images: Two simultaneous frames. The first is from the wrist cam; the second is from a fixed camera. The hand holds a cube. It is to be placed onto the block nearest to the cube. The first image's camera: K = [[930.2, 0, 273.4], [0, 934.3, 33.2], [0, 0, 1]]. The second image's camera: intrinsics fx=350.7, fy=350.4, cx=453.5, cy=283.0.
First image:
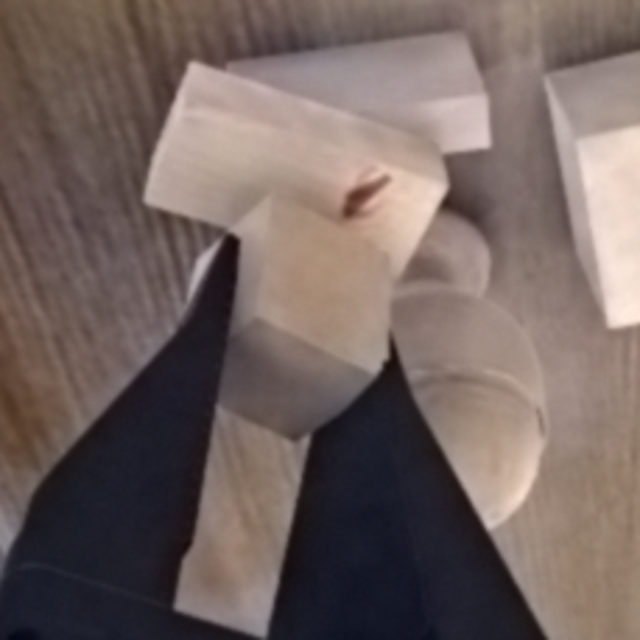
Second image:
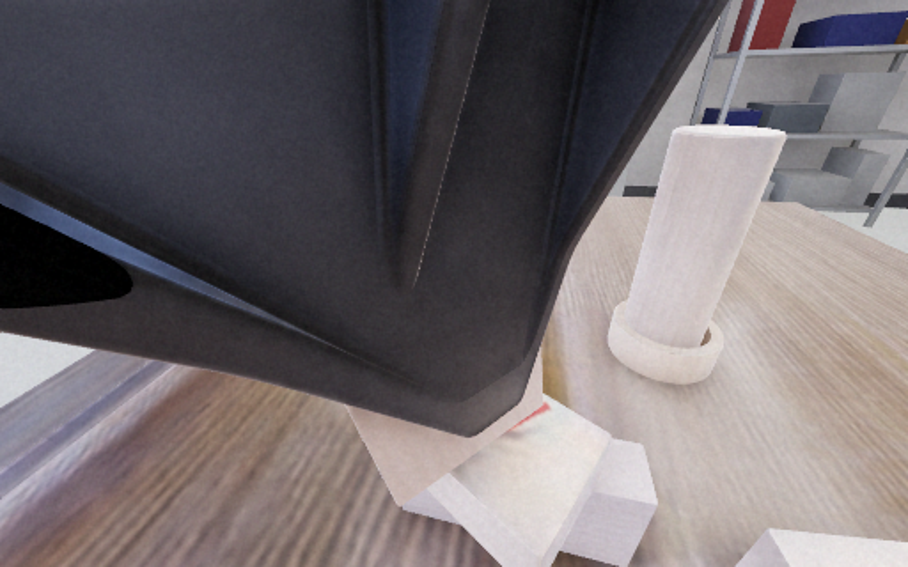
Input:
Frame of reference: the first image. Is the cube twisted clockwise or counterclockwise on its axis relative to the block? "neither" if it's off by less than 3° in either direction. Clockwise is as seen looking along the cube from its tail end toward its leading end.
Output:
Clockwise
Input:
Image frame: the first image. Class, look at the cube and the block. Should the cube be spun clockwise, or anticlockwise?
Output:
anticlockwise
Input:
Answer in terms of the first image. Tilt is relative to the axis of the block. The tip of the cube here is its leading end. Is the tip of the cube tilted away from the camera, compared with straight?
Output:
No
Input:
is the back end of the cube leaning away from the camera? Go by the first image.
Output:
yes
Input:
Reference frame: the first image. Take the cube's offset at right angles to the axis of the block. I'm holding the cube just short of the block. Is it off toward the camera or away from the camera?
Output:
It's off away from the camera.
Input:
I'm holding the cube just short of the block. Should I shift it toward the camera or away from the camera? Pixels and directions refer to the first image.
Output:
I should shift it toward the camera.
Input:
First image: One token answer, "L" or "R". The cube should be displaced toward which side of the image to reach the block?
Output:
R
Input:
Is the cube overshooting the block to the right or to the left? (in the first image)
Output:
left
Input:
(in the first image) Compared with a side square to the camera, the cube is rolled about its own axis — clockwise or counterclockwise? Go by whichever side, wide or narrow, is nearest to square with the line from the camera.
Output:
Clockwise
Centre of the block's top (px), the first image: (297, 195)
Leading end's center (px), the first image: (291, 256)
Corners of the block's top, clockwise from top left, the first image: (184, 97), (455, 186), (398, 282), (141, 204)
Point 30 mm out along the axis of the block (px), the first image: (300, 297)
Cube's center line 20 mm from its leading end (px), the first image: (280, 335)
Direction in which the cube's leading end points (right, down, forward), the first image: [0.13, -0.57, 0.81]
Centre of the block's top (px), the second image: (458, 396)
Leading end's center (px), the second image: (433, 398)
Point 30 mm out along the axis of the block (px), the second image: (455, 281)
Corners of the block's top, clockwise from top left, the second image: (332, 365), (419, 316), (619, 435), (539, 560)
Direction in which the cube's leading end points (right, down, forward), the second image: [0.18, 0.83, 0.54]
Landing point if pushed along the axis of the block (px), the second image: (435, 427)
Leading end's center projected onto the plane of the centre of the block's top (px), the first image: (291, 229)
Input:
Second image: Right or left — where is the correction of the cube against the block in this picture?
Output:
Right
